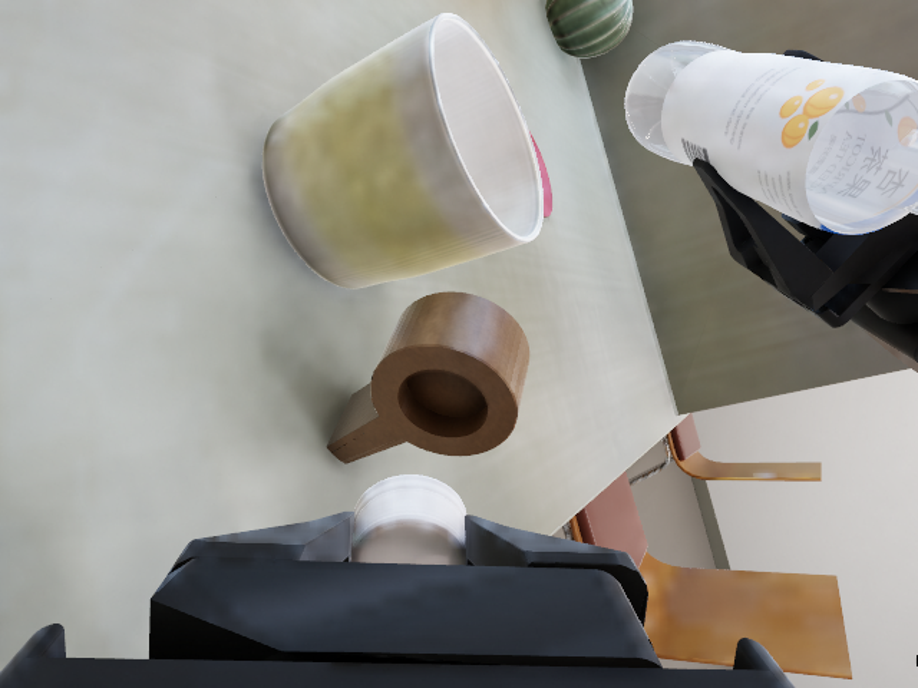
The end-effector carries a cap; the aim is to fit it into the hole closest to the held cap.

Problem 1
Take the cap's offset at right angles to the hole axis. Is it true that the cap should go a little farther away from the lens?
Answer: Yes
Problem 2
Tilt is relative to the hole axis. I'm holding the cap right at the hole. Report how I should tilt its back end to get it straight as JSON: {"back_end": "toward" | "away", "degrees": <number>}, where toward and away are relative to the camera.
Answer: {"back_end": "away", "degrees": 17}
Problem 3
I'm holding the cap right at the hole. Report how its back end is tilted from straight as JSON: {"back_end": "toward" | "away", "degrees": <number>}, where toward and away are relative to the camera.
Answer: {"back_end": "toward", "degrees": 17}
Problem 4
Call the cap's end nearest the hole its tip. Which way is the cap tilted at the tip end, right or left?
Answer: Left
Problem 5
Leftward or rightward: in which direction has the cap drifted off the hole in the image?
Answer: Rightward
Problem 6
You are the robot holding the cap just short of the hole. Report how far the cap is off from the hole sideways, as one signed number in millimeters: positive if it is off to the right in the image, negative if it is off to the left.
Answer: +1.9 mm
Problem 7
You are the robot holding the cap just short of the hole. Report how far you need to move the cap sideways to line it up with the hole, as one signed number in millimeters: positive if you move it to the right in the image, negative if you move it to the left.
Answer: -1.9 mm
